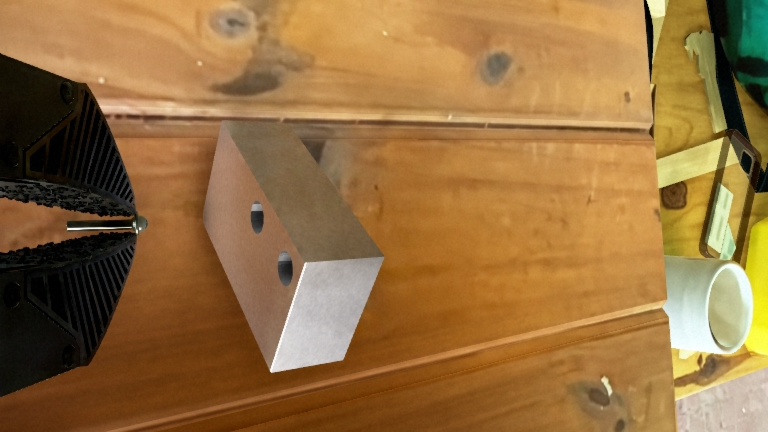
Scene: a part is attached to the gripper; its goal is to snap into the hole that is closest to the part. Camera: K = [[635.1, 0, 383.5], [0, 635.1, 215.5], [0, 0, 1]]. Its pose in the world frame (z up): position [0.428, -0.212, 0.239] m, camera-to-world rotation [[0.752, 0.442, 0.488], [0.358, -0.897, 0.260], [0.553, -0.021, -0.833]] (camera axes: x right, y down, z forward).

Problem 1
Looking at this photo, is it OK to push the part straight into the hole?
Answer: Not yet. Tilt the part's rear end 12° closer to the camera, pivoting on its leading end. Shift the part 7.4 mm closer to the camera. Then push it straight in.
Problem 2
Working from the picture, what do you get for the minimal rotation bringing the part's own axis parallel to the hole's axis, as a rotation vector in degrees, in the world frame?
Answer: [-6, 11, 0]
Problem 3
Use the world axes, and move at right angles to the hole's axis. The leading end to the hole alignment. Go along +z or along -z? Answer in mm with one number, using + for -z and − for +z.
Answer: -7.4
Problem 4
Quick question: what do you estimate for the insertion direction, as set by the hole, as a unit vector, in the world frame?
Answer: [0.88, 0.47, 0.00]
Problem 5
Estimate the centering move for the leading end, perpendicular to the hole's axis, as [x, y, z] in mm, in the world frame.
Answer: [-0.4, 0.7, 7.4]
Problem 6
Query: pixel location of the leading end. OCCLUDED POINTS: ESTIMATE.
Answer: x=147, y=223
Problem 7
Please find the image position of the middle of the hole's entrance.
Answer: x=257, y=217
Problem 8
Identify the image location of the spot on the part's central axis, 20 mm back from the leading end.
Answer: x=77, y=226
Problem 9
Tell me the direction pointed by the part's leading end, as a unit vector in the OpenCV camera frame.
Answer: [0.93, -0.03, 0.37]
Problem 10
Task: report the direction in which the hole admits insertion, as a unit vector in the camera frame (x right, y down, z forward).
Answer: [0.83, -0.03, 0.55]
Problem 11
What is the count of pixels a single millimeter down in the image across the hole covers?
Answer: 3.0
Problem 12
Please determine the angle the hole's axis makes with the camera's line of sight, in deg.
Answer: 68°
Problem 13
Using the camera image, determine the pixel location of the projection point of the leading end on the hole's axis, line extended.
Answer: x=153, y=220
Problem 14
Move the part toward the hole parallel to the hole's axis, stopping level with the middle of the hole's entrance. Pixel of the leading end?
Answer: x=248, y=220
